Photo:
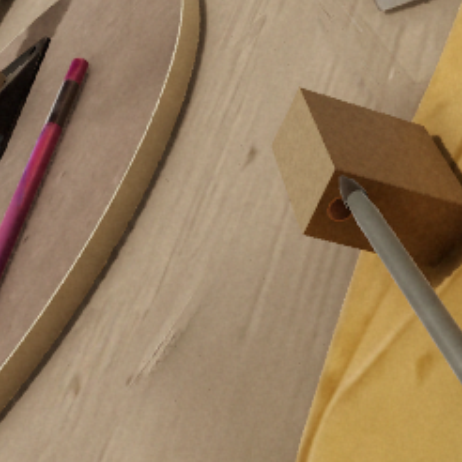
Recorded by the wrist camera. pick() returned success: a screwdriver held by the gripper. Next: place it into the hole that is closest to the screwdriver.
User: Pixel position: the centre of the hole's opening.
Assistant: (341, 208)
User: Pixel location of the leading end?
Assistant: (342, 178)
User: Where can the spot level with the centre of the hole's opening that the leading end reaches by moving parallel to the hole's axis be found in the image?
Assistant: (339, 172)
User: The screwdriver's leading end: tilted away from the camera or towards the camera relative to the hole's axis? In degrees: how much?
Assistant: 0°
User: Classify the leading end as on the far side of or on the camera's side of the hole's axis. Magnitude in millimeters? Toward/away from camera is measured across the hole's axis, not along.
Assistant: camera's side, 9 mm
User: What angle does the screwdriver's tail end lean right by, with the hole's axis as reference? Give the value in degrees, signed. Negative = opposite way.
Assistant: 6
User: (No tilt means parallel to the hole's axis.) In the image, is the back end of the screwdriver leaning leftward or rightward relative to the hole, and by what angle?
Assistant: Rightward, 6°
